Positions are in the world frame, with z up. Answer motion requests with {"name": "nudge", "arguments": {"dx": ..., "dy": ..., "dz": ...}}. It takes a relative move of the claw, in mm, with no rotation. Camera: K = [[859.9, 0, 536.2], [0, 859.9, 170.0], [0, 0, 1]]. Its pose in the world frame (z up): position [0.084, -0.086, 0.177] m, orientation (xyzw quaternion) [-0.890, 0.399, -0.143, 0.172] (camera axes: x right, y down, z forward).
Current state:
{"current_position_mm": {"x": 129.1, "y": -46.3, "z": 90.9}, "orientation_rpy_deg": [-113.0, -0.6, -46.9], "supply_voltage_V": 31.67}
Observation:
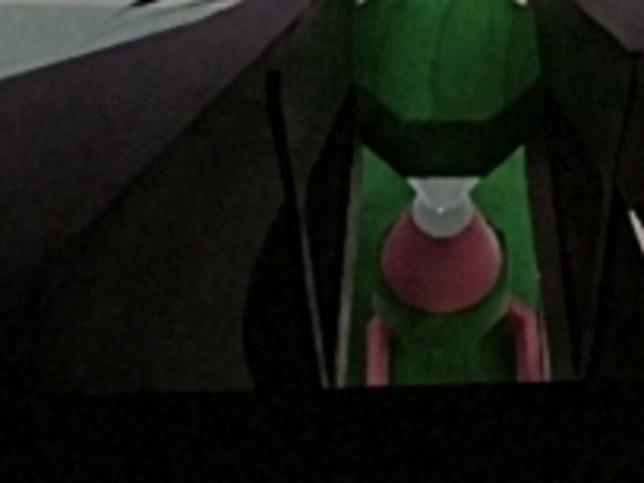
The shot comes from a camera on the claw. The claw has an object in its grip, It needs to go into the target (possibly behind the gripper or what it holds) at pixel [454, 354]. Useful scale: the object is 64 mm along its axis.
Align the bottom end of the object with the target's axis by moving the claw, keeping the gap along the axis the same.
{"name": "nudge", "arguments": {"dx": -3.4, "dy": -6.8, "dz": 0.0}}
